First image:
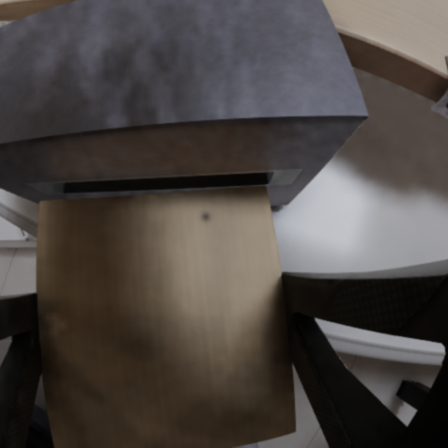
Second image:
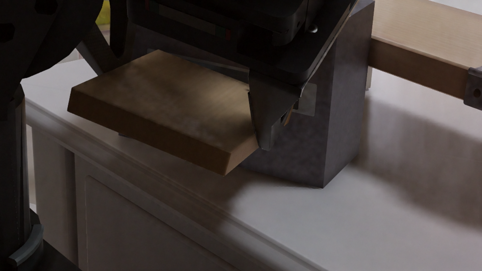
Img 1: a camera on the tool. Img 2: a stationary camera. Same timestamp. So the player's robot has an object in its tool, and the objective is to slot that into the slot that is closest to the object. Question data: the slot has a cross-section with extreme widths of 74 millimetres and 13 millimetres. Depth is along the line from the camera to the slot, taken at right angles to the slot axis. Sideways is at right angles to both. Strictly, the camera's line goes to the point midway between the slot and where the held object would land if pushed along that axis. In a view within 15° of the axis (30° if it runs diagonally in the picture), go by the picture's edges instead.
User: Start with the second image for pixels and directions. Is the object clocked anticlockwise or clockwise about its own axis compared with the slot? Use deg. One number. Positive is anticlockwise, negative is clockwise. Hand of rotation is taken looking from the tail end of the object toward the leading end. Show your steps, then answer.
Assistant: Across its leading end, its midline runs from (155, 59) to (291, 112)
Matched to the slot, that would run from (153, 72) to (294, 98)
So it's rolled about 11° clockwise
=> -11

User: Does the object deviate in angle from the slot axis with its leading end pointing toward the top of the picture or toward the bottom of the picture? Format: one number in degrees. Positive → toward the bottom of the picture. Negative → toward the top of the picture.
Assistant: 0

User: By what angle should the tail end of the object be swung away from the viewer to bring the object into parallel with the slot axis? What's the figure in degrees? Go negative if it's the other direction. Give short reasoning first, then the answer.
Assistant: Leading end at (222, 85)
50 mm back along its center line: (177, 112)
If it were straight, that would be at (167, 119)
The difference has a component of 12.0 px toward the viewer
At about 1.88 px/mm, that's 12.0 / 1.88 = 6.4 mm
Its tail end leans asin(6.4 / 50) = 7° that way, so its leading end points away from the viewer
=> +7

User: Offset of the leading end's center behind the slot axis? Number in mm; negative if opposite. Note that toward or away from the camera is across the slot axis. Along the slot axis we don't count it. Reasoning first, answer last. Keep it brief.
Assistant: The second image: leading end at (222, 85), slot at (228, 81)
The first image: leading end at (151, 199), slot at (153, 184)
Let g be the gap along the axis, d the offset away from the second image's camera, and s the offset downward in the second image
s ≈ 0.2 mm
In the second image it looks 3.3 mm out along the axis: 0.54 g + 0.84 d = 3.3
In the first image it looks 4.7 mm out along the axis: 0.96 g + 0.23 d + 0.17 s = 4.7
Solving: g = 4.6 mm, d = 1.0 mm
=> +1.0

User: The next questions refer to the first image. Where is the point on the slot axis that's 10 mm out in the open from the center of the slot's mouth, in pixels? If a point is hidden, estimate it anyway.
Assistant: (152, 215)

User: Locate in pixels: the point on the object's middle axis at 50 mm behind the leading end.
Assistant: (164, 361)

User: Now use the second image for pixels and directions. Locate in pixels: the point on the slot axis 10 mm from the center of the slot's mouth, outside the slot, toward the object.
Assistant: (218, 87)

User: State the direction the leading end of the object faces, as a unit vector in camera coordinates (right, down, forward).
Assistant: [0.36, -0.27, 0.89]

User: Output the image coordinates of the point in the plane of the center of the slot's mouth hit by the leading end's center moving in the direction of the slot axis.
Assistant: (226, 82)

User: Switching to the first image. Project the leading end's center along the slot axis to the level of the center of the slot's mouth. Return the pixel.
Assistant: (152, 185)

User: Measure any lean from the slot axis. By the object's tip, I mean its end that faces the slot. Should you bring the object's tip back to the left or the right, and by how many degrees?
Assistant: The right, 4°

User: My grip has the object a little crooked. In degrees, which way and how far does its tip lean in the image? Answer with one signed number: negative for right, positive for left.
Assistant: 4°

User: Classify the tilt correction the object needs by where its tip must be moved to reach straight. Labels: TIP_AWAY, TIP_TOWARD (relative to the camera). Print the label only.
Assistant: TIP_TOWARD

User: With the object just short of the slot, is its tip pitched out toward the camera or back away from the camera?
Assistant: Back away from the camera
